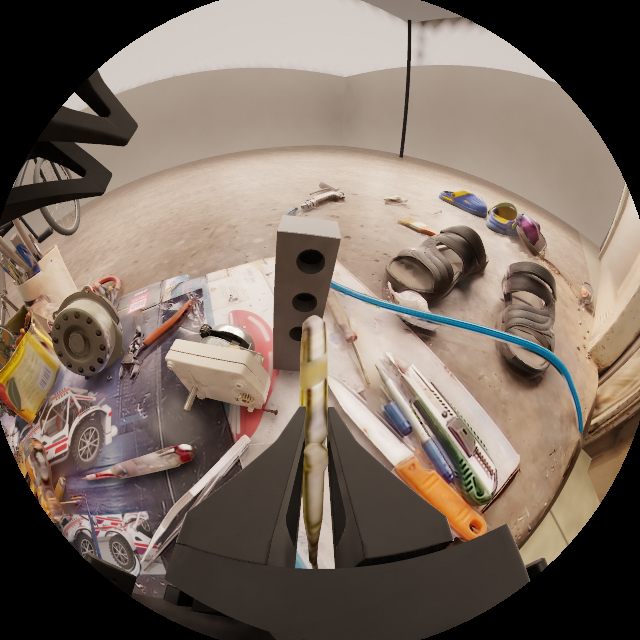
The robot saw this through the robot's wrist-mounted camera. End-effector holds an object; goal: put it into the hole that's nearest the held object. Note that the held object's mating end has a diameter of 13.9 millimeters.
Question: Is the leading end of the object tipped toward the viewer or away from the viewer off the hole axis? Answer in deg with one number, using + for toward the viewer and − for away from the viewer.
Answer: 10

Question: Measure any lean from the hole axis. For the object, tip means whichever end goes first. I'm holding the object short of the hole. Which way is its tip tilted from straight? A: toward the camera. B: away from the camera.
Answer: A

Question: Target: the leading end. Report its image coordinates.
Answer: (314,318)

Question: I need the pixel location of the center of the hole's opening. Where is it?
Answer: (304,302)

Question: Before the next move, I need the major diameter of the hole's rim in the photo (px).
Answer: 26 px

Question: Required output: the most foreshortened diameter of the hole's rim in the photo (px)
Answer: 19 px

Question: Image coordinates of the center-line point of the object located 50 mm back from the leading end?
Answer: (313,401)

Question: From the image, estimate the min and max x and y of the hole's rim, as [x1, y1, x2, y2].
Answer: [291, 292, 317, 312]

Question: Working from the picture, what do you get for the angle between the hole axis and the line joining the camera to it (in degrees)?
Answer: 40 degrees

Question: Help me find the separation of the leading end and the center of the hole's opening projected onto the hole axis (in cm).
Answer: 1.41 cm

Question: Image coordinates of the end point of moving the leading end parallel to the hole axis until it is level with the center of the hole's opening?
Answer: (314,302)
